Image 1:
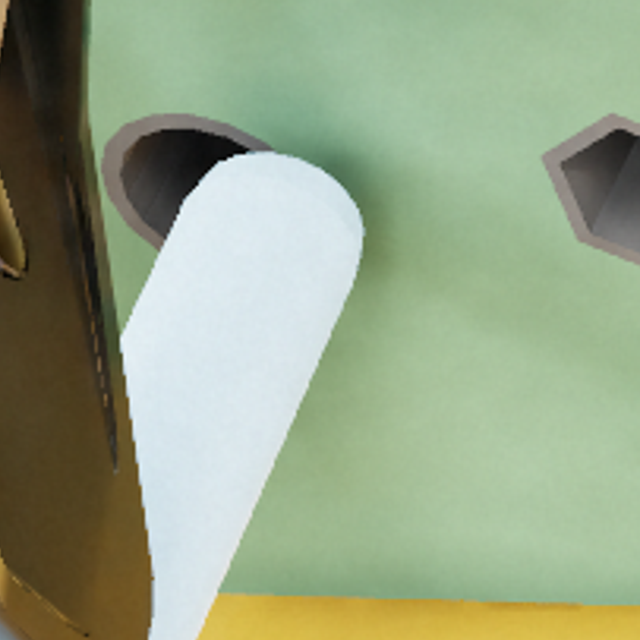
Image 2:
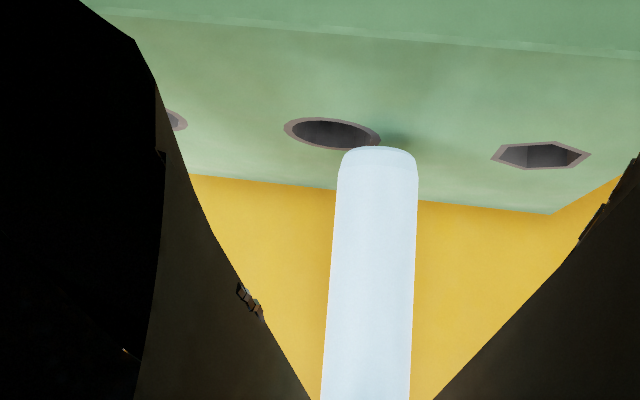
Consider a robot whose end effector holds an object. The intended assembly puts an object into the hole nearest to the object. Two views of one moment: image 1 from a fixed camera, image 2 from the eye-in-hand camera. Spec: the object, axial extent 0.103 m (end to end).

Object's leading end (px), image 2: (379, 155)
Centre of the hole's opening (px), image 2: (331, 135)
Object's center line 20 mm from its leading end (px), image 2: (372, 273)

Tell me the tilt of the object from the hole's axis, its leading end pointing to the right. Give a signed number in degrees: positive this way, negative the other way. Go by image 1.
-3
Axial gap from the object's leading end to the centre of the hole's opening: 4 mm
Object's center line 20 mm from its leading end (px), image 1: (196, 401)
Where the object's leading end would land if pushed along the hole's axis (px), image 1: (304, 170)
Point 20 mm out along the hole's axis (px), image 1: (108, 390)

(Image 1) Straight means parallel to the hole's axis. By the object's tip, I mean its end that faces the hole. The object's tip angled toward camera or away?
away
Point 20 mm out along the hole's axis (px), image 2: (316, 246)
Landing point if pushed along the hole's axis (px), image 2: (381, 135)
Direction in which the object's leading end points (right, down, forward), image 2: [0.08, -0.97, 0.21]
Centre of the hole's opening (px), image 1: (212, 197)
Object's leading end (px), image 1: (285, 205)

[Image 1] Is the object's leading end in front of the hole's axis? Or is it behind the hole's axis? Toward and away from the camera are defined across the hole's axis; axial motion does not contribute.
In front

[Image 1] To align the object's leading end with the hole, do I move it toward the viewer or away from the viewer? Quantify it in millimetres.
8 mm away
